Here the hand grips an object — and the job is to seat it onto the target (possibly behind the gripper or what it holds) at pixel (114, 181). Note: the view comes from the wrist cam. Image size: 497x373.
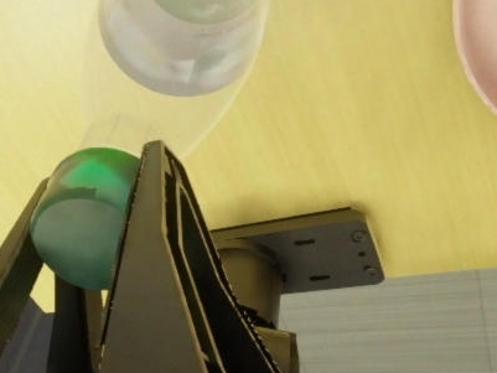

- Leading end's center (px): (108, 201)
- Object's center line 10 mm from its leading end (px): (98, 224)
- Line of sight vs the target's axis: 44 degrees
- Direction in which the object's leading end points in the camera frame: [0.22, -0.55, 0.80]
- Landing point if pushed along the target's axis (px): (113, 188)

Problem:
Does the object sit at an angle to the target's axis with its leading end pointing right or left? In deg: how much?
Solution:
0 degrees

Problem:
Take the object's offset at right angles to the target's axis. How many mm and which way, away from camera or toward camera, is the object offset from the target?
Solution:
2.4 mm away from the camera.

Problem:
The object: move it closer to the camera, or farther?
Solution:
Closer

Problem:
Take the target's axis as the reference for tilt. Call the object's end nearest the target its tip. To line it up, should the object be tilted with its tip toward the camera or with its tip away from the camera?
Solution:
Tilt it 9° with its tip toward the camera.

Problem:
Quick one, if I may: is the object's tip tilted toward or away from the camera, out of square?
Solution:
Away
